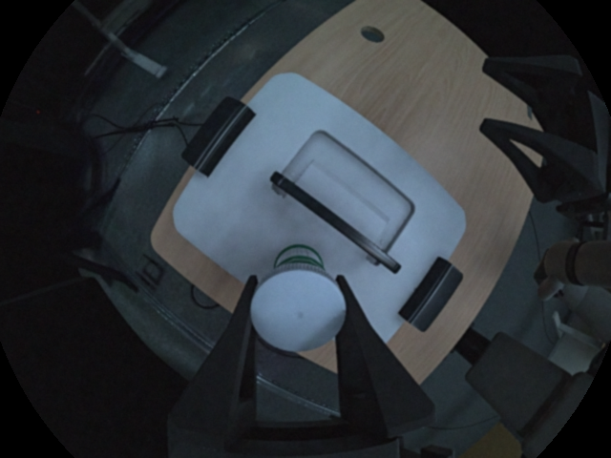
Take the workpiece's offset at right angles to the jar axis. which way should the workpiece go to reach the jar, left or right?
right
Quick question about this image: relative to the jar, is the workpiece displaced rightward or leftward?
It's displaced leftward.
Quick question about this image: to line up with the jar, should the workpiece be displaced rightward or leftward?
It should be displaced rightward.
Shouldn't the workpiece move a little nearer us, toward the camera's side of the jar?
No
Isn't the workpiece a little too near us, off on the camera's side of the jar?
Yes
